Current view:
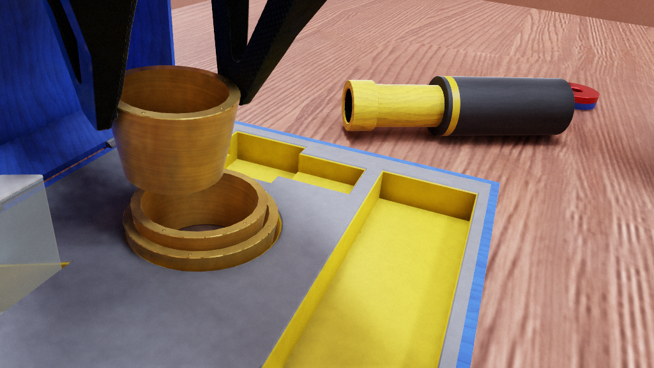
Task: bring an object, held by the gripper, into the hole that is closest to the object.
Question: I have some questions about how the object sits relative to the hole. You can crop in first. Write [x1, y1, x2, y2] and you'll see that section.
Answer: [50, 58, 360, 368]
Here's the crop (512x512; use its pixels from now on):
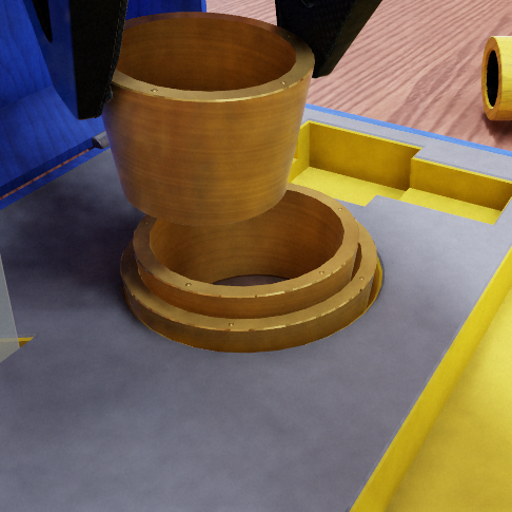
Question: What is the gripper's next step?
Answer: Tilt the object's rear end 2° to the left and 3° away from the viewer, pivoting on its bottom. Shift the object 0.9 cm to the right and 0.4 cm away from the viewer. Then slide it straight in.
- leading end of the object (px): (206, 182)
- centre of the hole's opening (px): (248, 231)
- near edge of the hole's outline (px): (253, 286)
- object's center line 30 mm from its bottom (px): (203, 52)
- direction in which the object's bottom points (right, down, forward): [-0.13, 0.84, 0.53]
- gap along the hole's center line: 1.5 cm
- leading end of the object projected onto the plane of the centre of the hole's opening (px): (210, 242)
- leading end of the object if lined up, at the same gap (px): (246, 173)
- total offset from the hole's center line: 0.9 cm
